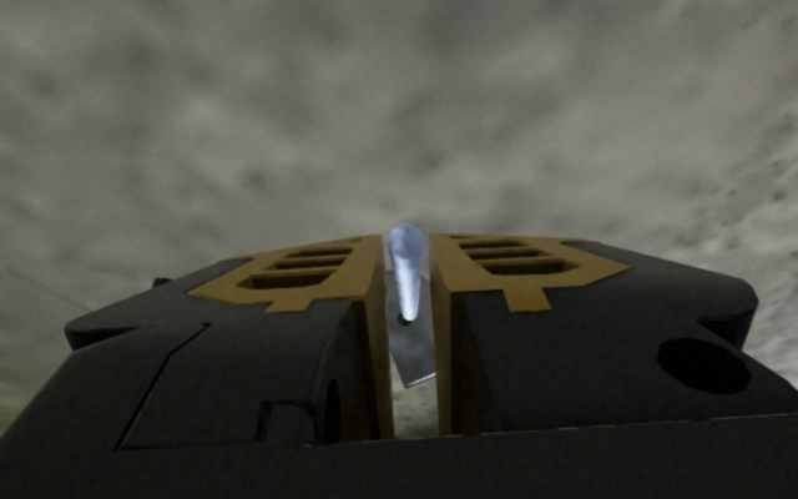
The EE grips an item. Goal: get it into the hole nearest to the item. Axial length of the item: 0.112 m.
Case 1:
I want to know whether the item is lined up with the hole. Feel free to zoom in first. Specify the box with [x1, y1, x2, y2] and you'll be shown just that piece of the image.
[340, 250, 470, 380]
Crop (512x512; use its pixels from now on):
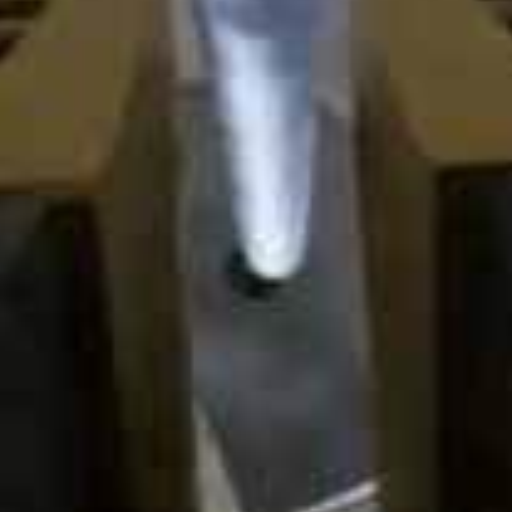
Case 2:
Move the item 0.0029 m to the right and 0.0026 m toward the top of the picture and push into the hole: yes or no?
No. That move goes the wrong way. Swing the item's tail end 3 degrees toward the top of the picture, pivoting on its leading end. Move the item 0.0029 m to the left and 0.0026 m toward the top of the picture. Then push it straight in.
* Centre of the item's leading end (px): (273, 246)
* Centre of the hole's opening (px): (254, 269)
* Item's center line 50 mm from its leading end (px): (268, 172)
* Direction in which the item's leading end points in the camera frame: [0.03, 0.24, 0.97]
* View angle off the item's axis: 6 degrees
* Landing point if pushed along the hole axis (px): (279, 291)
